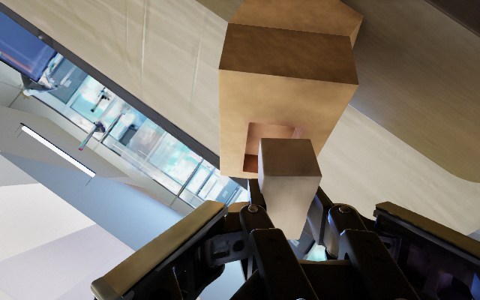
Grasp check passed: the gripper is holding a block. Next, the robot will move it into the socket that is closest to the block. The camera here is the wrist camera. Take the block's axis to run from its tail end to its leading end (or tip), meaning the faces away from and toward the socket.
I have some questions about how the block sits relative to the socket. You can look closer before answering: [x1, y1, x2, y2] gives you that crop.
[190, 60, 400, 270]
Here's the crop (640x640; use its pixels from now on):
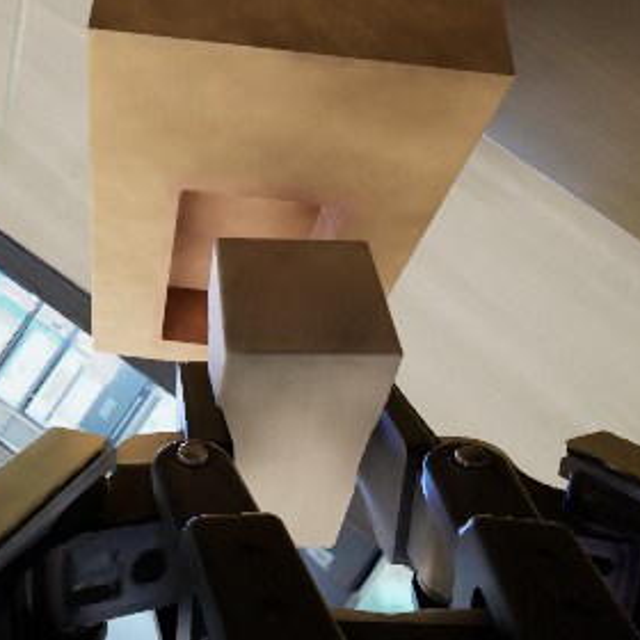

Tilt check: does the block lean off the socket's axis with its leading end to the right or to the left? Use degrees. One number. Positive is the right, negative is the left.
-8

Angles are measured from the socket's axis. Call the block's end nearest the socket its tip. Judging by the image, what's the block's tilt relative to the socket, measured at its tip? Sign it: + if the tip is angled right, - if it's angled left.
-8°

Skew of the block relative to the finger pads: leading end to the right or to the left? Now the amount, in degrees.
0°

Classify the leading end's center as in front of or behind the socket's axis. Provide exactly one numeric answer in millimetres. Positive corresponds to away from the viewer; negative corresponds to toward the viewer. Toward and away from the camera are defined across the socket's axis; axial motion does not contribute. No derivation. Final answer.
-9

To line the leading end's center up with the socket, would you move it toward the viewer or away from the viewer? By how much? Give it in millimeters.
9 mm away

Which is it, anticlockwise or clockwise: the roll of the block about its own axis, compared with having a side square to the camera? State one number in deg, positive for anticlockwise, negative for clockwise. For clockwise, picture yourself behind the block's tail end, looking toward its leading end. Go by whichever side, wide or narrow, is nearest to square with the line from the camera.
-14

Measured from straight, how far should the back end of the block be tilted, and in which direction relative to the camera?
15°, away from the camera

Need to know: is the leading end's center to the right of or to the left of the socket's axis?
right

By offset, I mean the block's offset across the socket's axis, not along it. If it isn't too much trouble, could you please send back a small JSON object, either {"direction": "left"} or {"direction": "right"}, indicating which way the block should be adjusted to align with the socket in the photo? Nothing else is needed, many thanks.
{"direction": "left"}
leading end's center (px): (269, 347)
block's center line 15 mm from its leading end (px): (278, 403)
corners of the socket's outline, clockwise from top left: (180, 188), (348, 207), (285, 354), (160, 340)
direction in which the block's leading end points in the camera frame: [-0.01, -0.67, 0.74]
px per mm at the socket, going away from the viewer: 2.3

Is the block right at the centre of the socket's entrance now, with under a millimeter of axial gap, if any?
no
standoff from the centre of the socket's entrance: 22 mm
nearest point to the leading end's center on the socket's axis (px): (236, 365)
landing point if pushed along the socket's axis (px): (272, 262)
